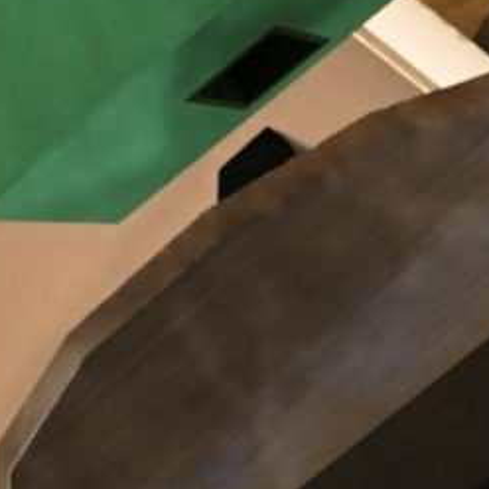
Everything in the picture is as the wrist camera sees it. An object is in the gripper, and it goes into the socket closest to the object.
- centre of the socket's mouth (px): (259, 69)
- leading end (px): (259, 154)
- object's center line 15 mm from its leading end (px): (329, 266)
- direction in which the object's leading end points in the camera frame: [-0.51, -0.73, 0.45]
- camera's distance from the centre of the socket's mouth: 17.9 cm
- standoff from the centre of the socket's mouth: 6.6 mm
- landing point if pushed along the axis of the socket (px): (228, 103)
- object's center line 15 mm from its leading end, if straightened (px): (333, 275)
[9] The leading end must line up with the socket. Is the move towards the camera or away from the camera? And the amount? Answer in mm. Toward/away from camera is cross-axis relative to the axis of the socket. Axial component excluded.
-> 3.5 mm towards
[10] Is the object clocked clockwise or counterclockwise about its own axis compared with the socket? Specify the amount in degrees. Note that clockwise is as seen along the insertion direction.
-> 2 degrees clockwise
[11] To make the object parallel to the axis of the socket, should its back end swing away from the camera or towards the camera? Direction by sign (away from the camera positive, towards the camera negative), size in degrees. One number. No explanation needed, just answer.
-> +11
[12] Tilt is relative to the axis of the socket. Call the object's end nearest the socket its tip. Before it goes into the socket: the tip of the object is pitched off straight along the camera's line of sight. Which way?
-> Away from the lens
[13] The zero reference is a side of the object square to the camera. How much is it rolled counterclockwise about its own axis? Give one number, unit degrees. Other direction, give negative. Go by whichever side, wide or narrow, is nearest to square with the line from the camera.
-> +20
